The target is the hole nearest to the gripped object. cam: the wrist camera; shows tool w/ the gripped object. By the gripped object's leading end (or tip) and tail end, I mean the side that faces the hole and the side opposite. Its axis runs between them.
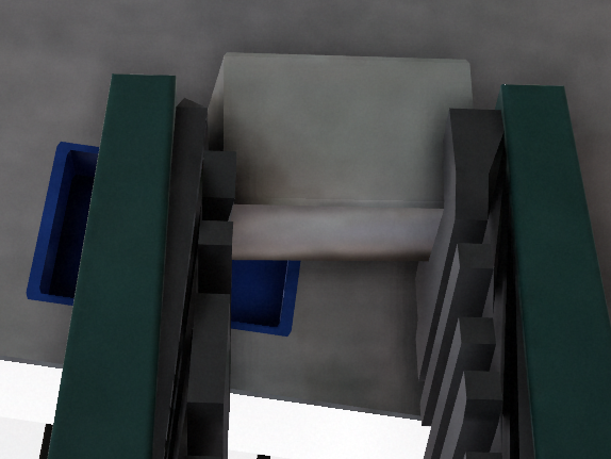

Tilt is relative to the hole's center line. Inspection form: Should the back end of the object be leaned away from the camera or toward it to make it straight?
The back end should be leaned 4° toward the camera.
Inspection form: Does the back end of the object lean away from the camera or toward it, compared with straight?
The back end leans 4° away from the camera.
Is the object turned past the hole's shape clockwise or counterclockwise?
counterclockwise
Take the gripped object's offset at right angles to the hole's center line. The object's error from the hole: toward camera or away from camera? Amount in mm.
Toward camera, 2.0 mm.
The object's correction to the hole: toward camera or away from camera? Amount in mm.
Away from camera, 2.0 mm.
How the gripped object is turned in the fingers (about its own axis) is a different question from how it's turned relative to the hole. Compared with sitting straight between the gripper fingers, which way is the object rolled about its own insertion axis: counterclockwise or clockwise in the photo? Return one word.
counterclockwise
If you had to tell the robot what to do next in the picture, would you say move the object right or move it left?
I'd say move it left.
